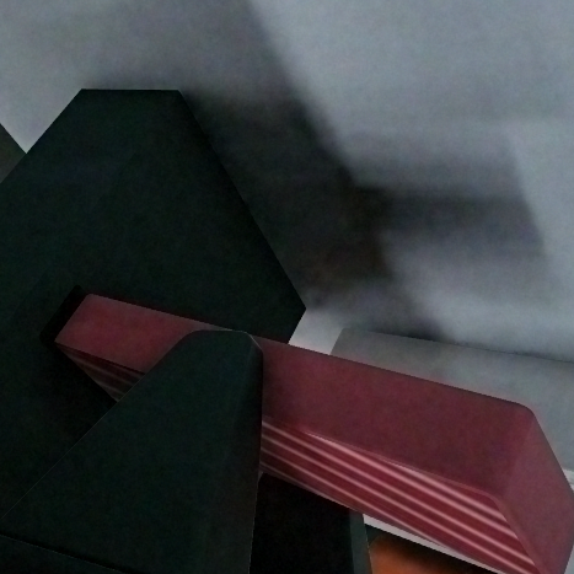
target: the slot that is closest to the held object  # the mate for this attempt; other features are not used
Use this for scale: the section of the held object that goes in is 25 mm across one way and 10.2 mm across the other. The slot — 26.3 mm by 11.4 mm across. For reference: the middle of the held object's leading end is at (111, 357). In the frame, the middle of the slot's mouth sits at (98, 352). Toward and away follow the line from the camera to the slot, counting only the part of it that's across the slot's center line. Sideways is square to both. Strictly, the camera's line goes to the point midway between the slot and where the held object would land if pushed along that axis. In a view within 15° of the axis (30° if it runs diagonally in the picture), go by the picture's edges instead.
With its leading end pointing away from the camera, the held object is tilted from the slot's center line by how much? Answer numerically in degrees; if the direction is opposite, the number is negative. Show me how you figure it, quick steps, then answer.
If it were straight, the held object would be seen about 46° from end-on
It's seen about 40° from end-on
Its tail end leans 46 - 40 = 6° towards the camera, so its leading end points away from the camera
Answer: 6

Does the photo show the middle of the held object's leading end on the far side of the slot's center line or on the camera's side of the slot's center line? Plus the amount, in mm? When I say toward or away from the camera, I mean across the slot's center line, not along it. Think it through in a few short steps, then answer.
Leading end at (111, 357), slot at (98, 352)
Gap along the axis ≈ 3.4 mm
Pushed straight in, it lands at (97, 353)
Its miss has a component of 0.3 px towards the camera
Scale that way ≈ 4.02 px/mm
Offset = 0.3 / 4.02 = 0.1 mm
Answer: camera's side, 0.1 mm

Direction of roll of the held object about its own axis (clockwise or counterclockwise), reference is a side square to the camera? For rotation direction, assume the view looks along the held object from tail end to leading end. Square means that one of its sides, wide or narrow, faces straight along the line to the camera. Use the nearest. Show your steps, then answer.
Across its leading end, its midline runs from (94, 382) to (127, 333)
Square to the camera, that would run from (100, 385) to (121, 329)
So it's rolled about 19° clockwise
Answer: clockwise

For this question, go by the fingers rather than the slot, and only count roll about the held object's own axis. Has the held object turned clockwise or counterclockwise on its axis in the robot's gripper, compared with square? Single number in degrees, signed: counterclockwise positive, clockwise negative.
-1
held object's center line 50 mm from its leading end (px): (349, 439)
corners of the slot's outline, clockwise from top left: (77, 282), (149, 366), (117, 418), (37, 337)
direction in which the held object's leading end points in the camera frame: [-0.72, -0.07, 0.69]
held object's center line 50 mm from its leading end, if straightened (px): (369, 441)
